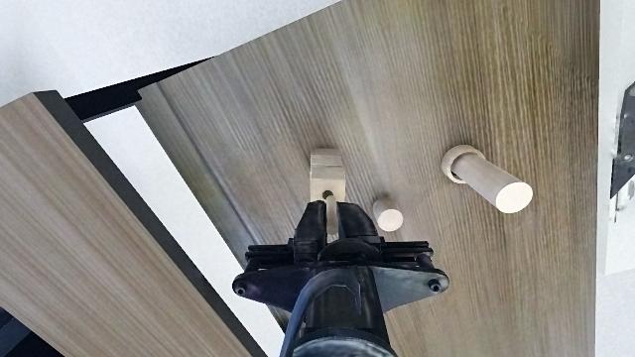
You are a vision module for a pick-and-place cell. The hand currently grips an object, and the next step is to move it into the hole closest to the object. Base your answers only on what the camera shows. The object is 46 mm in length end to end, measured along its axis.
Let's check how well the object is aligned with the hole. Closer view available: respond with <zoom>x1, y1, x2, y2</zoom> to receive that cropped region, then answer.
<zoom>270, 150, 370, 250</zoom>
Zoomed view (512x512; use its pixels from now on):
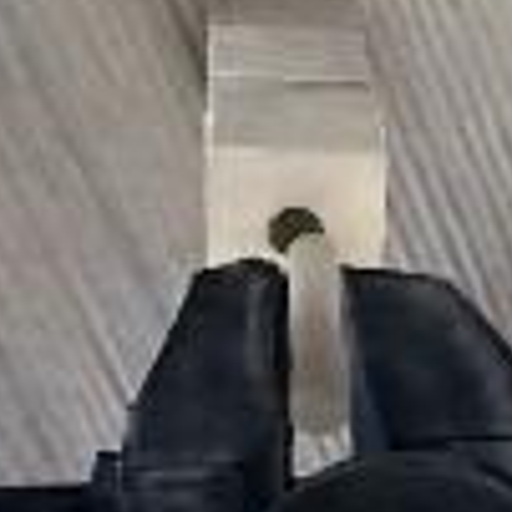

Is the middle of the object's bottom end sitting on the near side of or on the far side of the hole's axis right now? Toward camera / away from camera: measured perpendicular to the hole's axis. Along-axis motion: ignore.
far side

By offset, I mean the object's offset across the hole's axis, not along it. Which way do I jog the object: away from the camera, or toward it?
toward

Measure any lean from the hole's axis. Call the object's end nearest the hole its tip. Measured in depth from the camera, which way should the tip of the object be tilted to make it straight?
Toward the camera

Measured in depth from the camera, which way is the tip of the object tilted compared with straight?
Away from the camera

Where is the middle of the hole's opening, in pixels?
(295, 233)

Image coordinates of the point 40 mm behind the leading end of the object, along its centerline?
(318, 383)

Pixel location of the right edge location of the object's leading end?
(339, 255)

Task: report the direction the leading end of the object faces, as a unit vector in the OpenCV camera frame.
[0.03, -0.35, 0.94]

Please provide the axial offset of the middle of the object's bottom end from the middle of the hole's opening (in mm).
4 mm

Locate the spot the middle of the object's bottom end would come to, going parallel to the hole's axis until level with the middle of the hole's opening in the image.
(312, 245)
